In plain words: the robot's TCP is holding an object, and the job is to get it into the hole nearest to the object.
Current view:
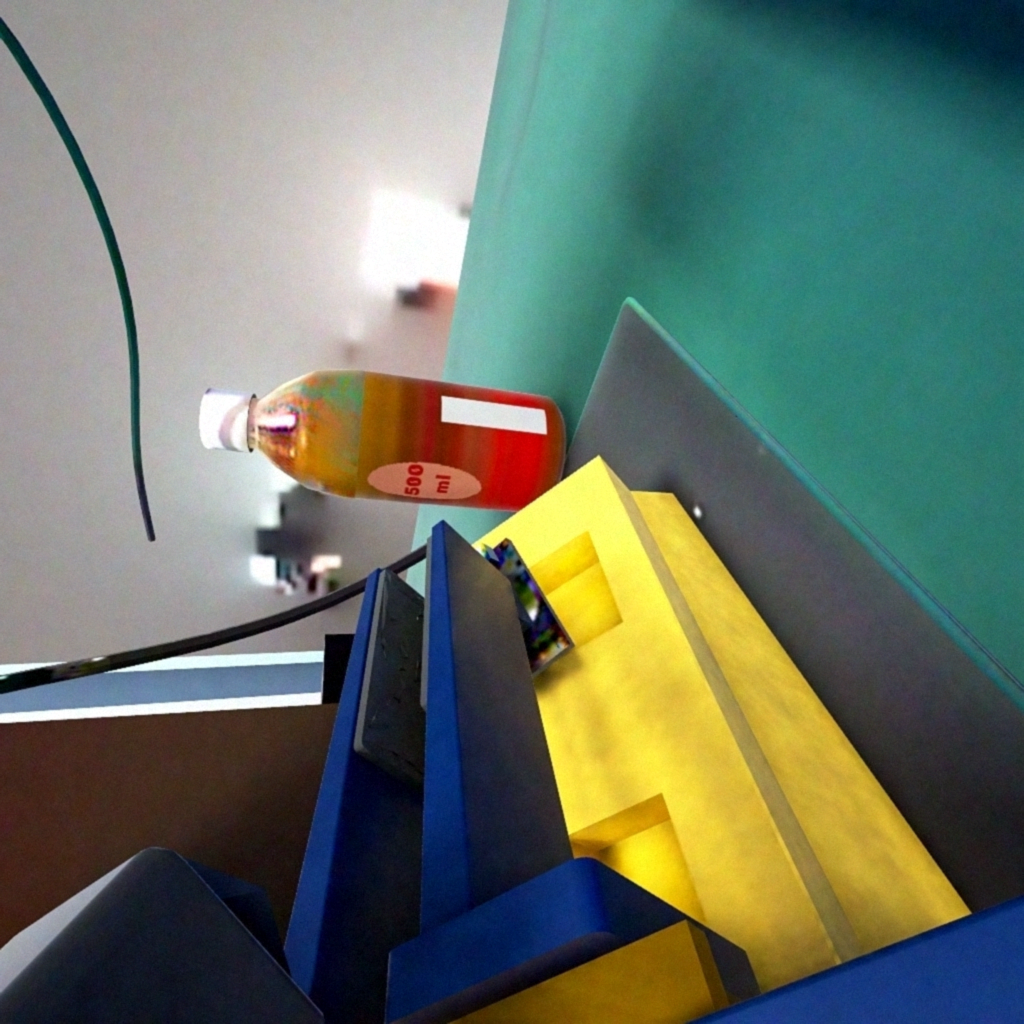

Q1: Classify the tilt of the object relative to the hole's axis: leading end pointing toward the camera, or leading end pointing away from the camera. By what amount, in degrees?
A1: 17 deg away
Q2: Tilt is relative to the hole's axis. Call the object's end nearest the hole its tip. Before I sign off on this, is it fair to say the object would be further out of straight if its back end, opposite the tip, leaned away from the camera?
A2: No
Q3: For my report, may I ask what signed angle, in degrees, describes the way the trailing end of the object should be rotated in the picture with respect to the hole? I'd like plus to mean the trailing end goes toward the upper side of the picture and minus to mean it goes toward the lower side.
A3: +8°
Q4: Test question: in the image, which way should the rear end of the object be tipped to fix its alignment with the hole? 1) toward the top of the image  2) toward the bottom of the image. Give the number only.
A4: 1
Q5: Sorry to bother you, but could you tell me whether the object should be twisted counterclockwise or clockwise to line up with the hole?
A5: Clockwise
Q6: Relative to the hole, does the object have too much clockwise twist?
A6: No.
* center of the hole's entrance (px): (553, 603)
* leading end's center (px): (491, 629)
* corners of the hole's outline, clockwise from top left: (498, 588), (587, 528), (623, 622), (515, 684)
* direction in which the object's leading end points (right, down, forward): [0.51, 0.33, 0.79]
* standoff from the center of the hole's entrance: 18 mm
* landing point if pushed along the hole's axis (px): (528, 654)
